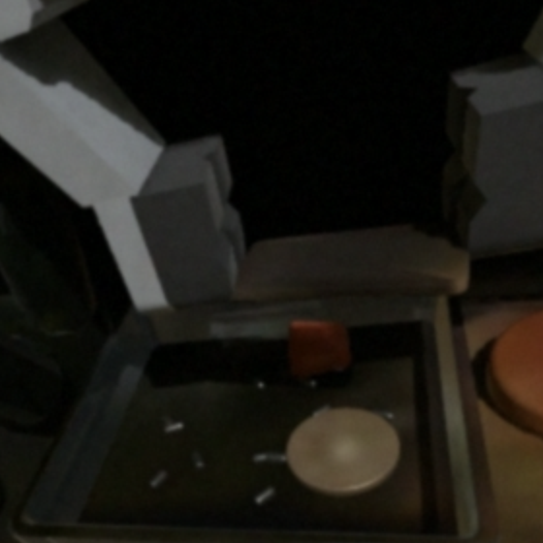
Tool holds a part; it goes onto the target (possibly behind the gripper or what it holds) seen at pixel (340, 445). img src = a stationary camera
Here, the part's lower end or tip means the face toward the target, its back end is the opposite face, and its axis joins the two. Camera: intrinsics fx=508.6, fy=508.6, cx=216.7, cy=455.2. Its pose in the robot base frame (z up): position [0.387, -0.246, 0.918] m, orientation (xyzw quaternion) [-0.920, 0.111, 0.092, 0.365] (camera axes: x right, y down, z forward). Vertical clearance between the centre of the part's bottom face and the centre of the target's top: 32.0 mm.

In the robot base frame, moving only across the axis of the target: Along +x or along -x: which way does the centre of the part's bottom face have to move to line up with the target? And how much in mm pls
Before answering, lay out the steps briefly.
Move right ≈ -3.0 mm, along [0.97, -0.24, 0.00]
Move farther from the camera ≈ -3.4 mm, along [0.24, 0.97, 0.00]
x: -3.0 × 0.97 + -3.4 × 0.24 = -3.7 mm
=> 3.7 mm -x

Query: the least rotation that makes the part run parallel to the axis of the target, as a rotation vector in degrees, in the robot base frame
[2, 0, 0]

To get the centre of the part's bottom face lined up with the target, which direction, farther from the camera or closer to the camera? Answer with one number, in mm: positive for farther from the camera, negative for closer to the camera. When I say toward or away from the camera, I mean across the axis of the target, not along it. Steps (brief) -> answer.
Lower end at [343, 271], target at [340, 445]
Gap along the axis ≈ 32.0 mm
Pushed straight on, it lands at [356, 430]
Its miss has a component of 13.7 px farther from the camera
Scale that way ≈ 4.04 px/mm
Offset = 13.7 / 4.04 = 3.4 mm
=> -3.4

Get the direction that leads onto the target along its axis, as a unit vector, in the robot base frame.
[0.00, 0.00, -1.00]

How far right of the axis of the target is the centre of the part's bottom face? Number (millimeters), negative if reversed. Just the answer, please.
+3.0
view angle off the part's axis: 62°
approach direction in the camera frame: [0.25, 0.65, 0.72]
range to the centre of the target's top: 9.4 cm
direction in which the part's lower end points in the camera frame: [0.25, 0.67, 0.69]
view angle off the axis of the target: 42°
